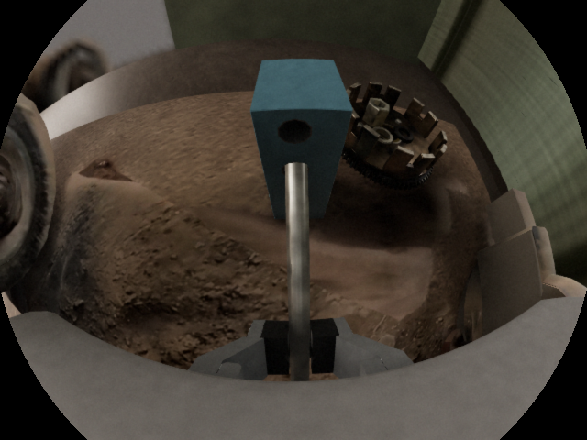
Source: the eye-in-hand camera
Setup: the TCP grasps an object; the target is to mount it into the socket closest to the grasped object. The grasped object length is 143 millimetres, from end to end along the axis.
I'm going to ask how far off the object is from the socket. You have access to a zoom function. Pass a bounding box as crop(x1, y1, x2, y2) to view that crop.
crop(210, 80, 380, 250)
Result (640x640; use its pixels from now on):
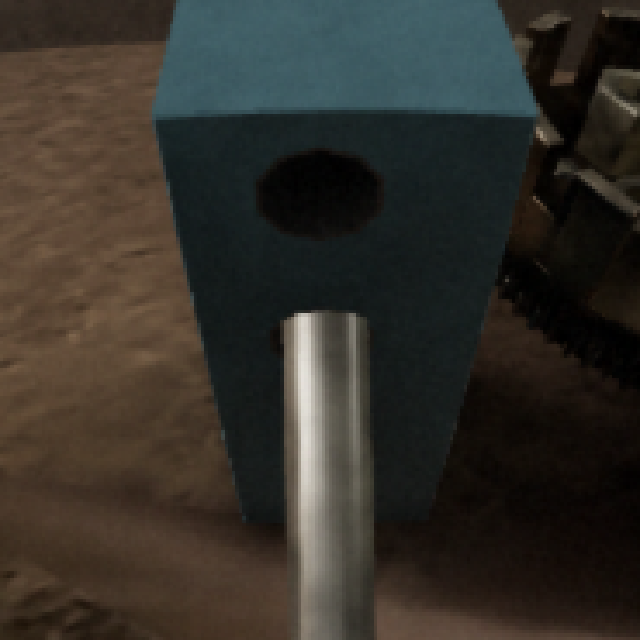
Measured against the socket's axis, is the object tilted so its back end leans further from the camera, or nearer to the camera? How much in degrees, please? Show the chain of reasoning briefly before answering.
If it were straight, the object would be seen about 52° from end-on
It's seen about 74° from end-on
Its back end leans 74 - 52 = 22° further from the camera, so its leading end points nearer to the camera
So: Further, 22°
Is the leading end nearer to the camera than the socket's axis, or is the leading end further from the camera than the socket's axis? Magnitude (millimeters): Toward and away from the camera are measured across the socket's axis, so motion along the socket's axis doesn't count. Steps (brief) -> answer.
Leading end at [325, 323], socket at [319, 196]
Gap along the axis ≈ 19.8 mm
Pushed straight in, it lands at [321, 194]
Its miss has a component of 2.1 px nearer to the camera
Scale that way ≈ 6.04 px/mm
Offset = 2.1 / 6.04 = 0.3 mm
So: Nearer, 0.3 mm
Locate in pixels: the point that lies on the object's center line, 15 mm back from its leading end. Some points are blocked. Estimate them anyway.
[328, 467]
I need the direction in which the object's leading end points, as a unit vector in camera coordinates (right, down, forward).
[-0.02, -1.00, 0.01]
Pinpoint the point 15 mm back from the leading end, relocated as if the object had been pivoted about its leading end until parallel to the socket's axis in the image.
[328, 449]
